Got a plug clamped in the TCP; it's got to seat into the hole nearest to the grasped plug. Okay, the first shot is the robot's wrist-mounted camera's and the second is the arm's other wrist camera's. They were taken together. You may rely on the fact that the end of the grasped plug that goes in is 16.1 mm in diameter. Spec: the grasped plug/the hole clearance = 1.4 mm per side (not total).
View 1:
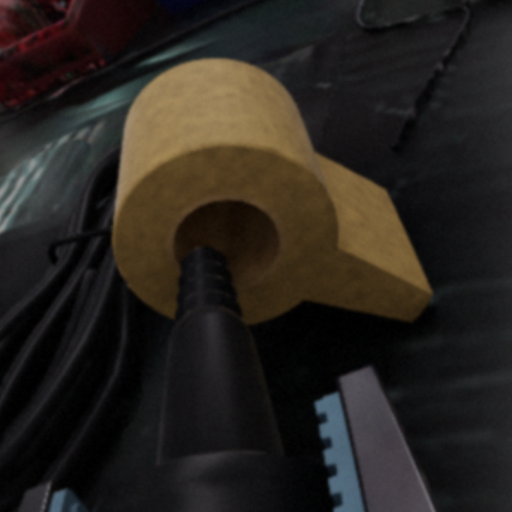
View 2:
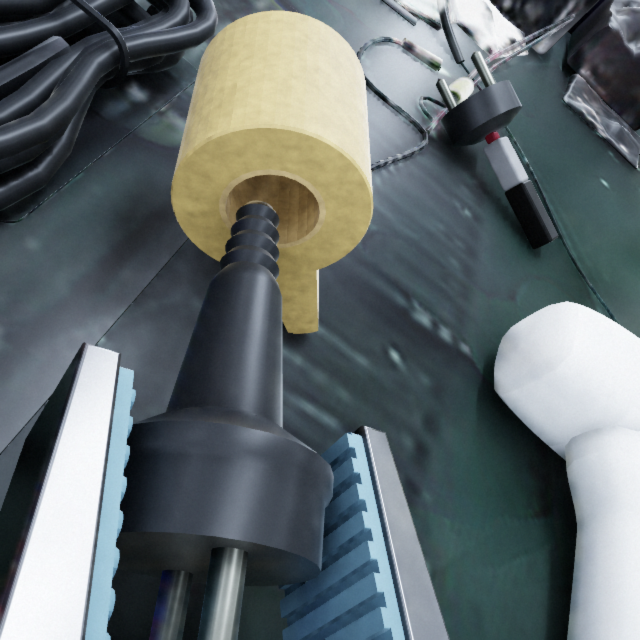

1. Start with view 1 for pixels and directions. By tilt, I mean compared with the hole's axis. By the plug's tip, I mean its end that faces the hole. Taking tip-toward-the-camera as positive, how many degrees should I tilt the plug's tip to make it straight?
-4 degrees

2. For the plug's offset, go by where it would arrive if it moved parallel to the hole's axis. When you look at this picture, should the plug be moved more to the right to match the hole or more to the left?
right

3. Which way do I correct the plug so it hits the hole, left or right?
right

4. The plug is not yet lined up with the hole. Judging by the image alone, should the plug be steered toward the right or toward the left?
Toward the right
